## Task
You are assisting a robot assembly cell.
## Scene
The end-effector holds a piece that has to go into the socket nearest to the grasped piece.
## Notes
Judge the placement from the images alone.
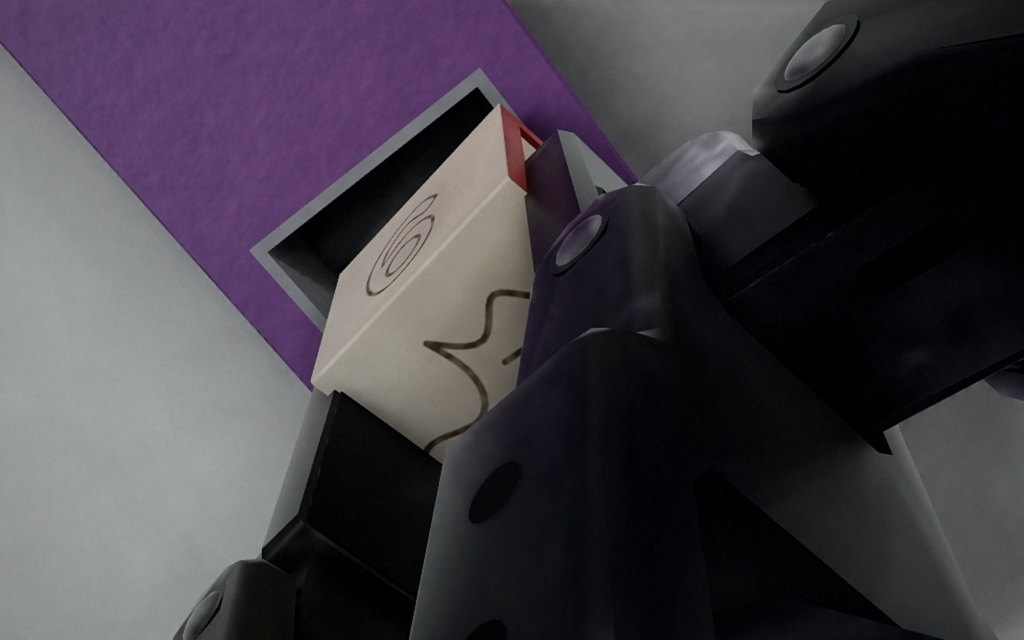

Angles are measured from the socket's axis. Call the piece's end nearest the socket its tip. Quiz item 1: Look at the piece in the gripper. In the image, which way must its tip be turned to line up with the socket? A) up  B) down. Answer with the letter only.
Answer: B
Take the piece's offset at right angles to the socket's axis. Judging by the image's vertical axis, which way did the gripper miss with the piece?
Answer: Up
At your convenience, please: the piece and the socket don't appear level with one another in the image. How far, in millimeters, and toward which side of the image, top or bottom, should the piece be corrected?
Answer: Toward the bottom, 2.4 mm
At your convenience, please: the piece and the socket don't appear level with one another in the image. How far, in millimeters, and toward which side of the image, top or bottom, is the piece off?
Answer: Toward the top, 2.4 mm
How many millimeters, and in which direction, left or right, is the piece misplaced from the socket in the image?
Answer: 6.6 mm, right
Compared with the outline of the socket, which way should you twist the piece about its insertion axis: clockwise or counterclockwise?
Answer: Twist it clockwise.
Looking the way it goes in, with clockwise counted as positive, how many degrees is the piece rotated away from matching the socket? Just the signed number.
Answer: -10
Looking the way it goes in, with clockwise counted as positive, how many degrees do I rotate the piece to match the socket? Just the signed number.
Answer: +10
